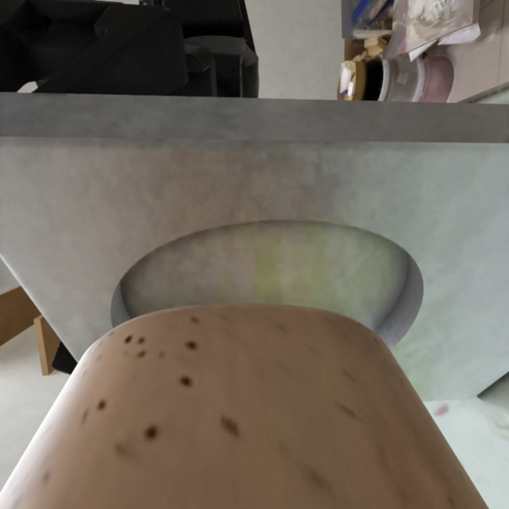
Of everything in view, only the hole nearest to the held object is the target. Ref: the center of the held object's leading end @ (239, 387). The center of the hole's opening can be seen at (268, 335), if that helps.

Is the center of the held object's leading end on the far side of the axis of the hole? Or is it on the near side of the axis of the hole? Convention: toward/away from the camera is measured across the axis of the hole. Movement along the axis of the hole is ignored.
far side
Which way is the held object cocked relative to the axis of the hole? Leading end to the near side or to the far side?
far side
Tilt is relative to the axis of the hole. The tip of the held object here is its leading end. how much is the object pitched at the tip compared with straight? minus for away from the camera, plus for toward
-2°
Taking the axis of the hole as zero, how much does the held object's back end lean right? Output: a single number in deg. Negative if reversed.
-1
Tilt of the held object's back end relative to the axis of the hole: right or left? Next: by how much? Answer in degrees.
left, 1°
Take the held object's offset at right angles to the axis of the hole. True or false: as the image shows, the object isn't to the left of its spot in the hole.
False
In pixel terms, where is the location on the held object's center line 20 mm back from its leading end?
(241, 477)
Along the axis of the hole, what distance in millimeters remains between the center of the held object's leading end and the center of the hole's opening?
13 mm
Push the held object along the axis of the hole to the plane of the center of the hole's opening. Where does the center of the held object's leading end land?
(238, 343)
